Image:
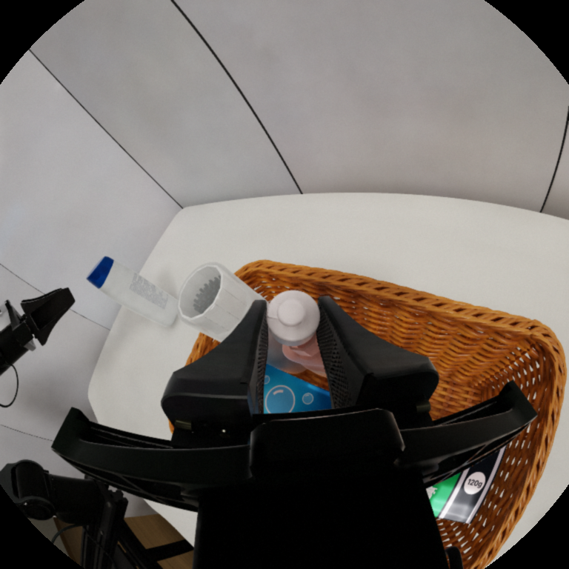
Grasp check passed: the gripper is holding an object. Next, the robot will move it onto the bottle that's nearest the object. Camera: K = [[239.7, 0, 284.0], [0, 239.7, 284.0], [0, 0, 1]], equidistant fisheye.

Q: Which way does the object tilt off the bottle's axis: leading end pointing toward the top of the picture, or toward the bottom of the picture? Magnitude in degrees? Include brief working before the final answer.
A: Leading end at (292, 322)
10 mm back along its center line: (293, 317)
If it were straight, that would be at (284, 315)
The difference has a component of 2.3 px toward the bottom of the picture
At about 1.88 px/mm, that's 2.3 / 1.88 = 1.2 mm
Its back end leans asin(1.2 / 10) = 7° that way, so its leading end points toward the top of the picture
Final answer: 7° up
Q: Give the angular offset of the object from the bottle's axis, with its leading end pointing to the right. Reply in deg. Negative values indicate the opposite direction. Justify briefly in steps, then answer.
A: Leading end at (292, 322)
10 mm back along its center line: (293, 317)
If it were straight, that would be at (284, 315)
The difference has a component of 8.2 px to the right
At about 1.91 px/mm, that's 8.2 / 1.91 = 4.3 mm
Its back end leans asin(4.3 / 10) = 25° that way, so its leading end points to the left
Final answer: -25
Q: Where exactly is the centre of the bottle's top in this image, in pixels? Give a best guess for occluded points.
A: (300, 334)
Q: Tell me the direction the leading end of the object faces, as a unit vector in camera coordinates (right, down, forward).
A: [0.01, 0.42, 0.91]
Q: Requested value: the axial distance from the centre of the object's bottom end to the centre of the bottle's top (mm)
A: 11.4
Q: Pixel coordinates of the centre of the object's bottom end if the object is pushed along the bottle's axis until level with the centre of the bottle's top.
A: (300, 329)
